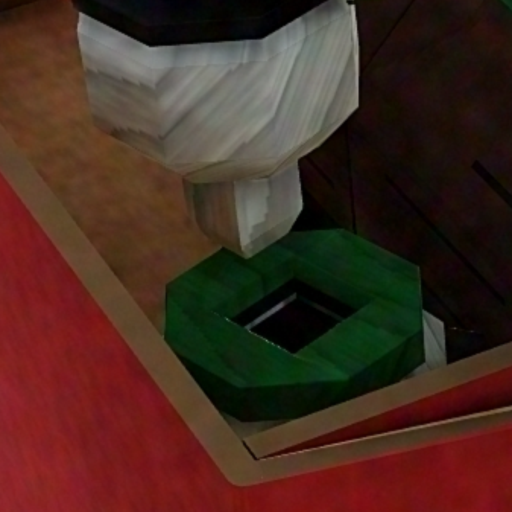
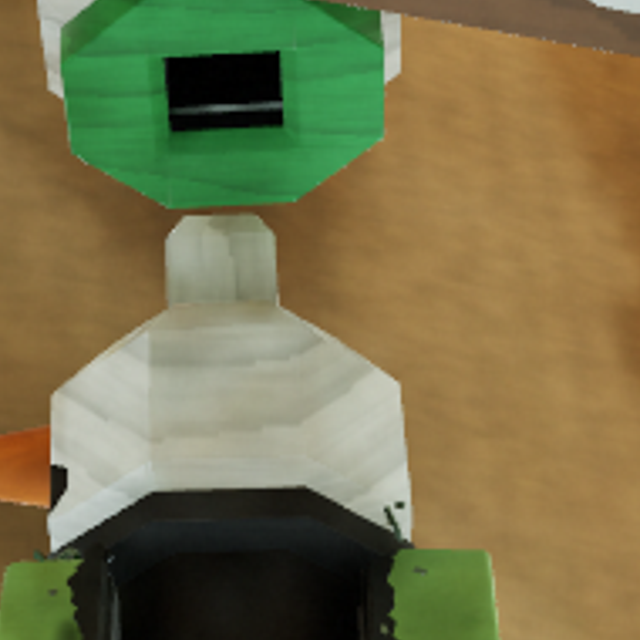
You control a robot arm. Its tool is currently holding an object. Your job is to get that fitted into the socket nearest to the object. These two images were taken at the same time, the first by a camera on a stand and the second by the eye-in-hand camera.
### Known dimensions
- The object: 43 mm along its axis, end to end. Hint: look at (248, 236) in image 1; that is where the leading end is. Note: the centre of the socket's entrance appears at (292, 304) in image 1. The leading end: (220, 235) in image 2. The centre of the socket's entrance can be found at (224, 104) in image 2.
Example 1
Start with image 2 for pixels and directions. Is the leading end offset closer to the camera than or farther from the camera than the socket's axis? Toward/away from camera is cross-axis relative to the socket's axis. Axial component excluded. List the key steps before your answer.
Image 2: leading end at (220, 235), socket at (224, 104)
Image 1: leading end at (248, 236), socket at (292, 304)
Let g be the gap along the axis, d the offset away from image 2's camera, and s the offset to the right in image 2
s ≈ -0.8 mm
In image 2 it looks 9.8 mm out along the axis: 0.74 g + 0.67 d = 9.8
In image 1 it looks 6.8 mm out along the axis: 0.81 g - 0.38 d - 0.45 s = 6.8
Solving: g = 9.8 mm, d = 3.9 mm
So: farther
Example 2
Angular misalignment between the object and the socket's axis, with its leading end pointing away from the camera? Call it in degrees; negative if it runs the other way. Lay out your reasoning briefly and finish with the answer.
Leading end at (220, 235)
30 mm back along its center line: (232, 599)
If it were straight, that would be at (235, 594)
The difference has a component of 4.7 px farther from the camera
At about 8.19 px/mm, that's 4.7 / 8.19 = 0.6 mm
Its rear end leans asin(0.6 / 30) = 1° that way, so its leading end points closer to the camera
So: -1
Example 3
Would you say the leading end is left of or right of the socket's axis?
left
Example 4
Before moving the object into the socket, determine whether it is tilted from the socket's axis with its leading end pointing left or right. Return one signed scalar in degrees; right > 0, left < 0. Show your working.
Leading end at (220, 235)
30 mm back along its center line: (232, 599)
If it were straight, that would be at (235, 594)
The difference has a component of 3.0 px left
At about 15.09 px/mm, that's 3.0 / 15.09 = 0.2 mm
Its rear end leans asin(0.2 / 30) = 0° that way
So: 0
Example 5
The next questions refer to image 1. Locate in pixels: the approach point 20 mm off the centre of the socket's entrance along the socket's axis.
(274, 132)
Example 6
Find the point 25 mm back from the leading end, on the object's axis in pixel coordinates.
(217, 10)
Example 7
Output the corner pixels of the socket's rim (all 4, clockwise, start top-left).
(217, 309), (292, 260), (367, 299), (292, 350)
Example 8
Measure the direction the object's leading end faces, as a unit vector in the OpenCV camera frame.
[0.07, 0.78, 0.62]
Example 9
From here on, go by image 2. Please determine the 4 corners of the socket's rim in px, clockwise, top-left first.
(154, 62), (288, 55), (292, 144), (163, 151)
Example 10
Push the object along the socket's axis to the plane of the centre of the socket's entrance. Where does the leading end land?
(216, 137)
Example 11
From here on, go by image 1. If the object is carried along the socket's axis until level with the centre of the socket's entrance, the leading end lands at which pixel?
(258, 319)
